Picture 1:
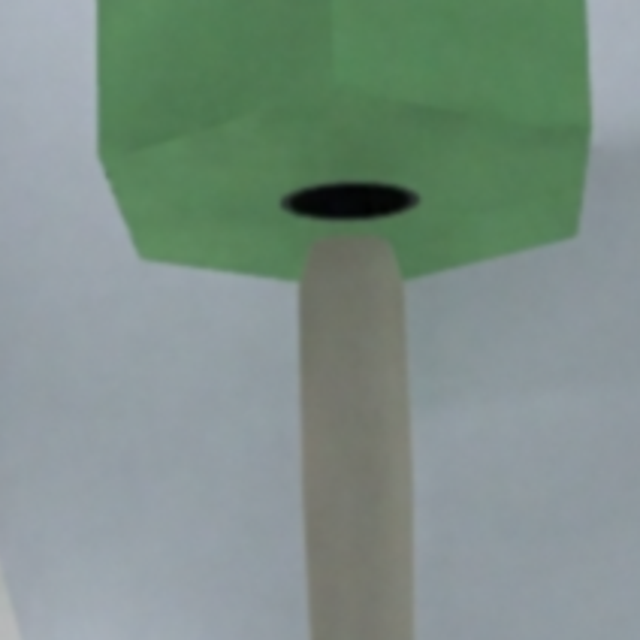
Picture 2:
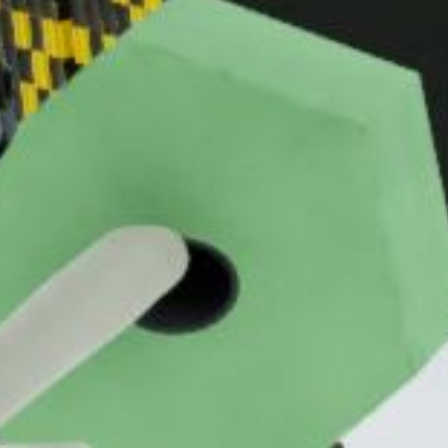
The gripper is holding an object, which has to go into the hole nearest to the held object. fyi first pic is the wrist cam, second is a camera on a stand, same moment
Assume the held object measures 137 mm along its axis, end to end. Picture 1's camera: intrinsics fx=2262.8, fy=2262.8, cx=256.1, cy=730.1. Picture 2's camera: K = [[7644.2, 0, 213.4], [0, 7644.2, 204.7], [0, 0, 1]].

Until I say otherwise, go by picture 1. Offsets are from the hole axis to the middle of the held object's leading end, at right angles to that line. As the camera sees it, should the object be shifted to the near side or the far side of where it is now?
the far side
